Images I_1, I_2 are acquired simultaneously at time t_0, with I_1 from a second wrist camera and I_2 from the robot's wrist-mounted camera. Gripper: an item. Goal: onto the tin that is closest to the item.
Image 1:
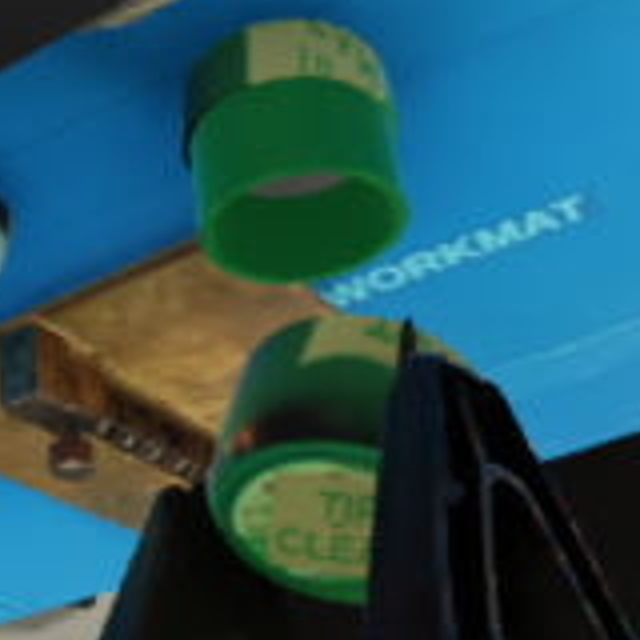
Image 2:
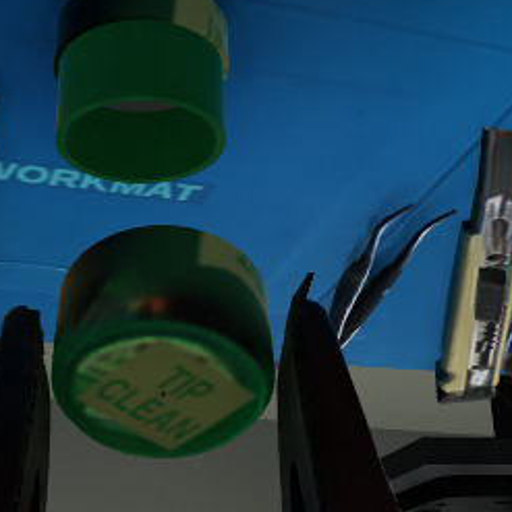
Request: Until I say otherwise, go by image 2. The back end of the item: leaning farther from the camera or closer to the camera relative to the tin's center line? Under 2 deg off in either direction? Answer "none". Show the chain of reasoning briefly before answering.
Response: If it were straight, the item would be seen about 68° from end-on
It's seen about 42° from end-on
Its back end leans 68 - 42 = 26° closer to the camera, so its leading end points farther from the camera
Final answer: Closer
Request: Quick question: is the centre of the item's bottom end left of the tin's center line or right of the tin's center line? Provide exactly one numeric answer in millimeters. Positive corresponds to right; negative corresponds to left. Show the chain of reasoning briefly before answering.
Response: Leading end at (163, 308), tin at (140, 143)
Gap along the axis ≈ 26.6 mm
Pushed straight on, it lands at (161, 148)
Its miss has a component of 21.4 px right
Scale that way ≈ 6.5 px/mm
Offset = 21.4 / 6.5 = 3.3 mm
Final answer: 3.3
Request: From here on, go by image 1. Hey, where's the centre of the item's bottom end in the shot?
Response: (364, 413)
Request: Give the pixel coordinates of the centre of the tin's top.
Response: (304, 228)
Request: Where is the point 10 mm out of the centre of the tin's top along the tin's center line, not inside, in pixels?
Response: (314, 297)
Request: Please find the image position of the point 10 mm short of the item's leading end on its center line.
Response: (349, 477)
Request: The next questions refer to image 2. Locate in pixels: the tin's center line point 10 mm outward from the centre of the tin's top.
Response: (140, 200)
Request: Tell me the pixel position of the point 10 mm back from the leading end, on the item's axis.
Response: (163, 356)
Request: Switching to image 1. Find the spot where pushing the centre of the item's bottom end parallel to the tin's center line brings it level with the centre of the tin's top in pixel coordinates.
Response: (331, 220)
